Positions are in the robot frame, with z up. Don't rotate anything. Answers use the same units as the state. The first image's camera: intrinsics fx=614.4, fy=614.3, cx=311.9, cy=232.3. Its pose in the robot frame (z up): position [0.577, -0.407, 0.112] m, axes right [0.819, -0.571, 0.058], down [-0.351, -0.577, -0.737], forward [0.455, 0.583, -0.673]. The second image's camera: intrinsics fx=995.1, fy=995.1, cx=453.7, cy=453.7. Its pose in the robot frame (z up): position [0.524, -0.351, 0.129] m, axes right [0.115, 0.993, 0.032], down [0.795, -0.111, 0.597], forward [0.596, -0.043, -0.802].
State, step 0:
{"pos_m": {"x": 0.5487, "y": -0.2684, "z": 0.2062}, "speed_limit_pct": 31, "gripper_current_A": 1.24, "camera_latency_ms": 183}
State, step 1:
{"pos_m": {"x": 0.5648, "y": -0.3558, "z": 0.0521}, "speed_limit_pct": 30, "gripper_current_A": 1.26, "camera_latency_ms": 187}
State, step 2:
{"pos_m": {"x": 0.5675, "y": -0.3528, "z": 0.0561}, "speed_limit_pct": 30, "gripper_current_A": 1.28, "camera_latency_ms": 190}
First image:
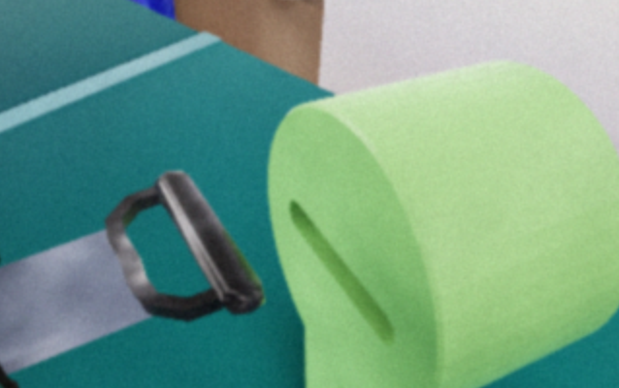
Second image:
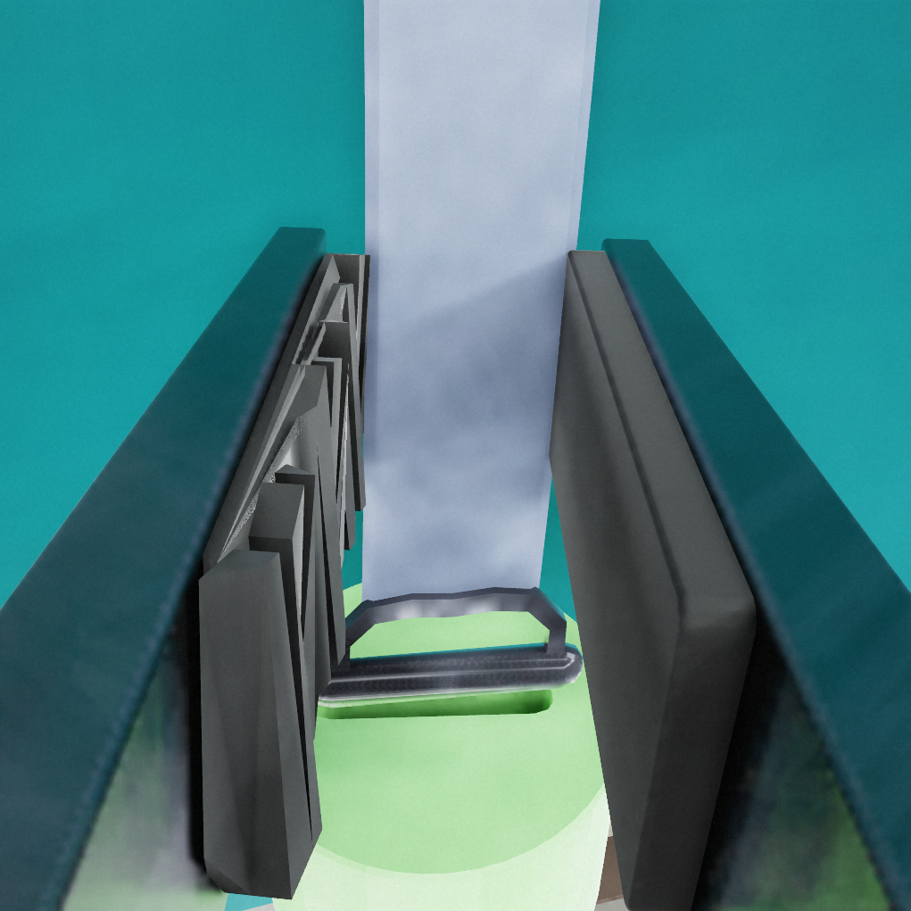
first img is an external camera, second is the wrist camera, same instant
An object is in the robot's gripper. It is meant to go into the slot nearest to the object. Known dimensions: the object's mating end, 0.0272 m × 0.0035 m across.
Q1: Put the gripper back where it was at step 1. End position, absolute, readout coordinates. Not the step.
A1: {"x": 0.5648, "y": -0.3558, "z": 0.0521}
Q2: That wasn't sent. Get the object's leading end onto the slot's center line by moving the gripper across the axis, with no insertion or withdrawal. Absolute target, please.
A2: {"x": 0.5673, "y": -0.3542, "z": 0.0439}
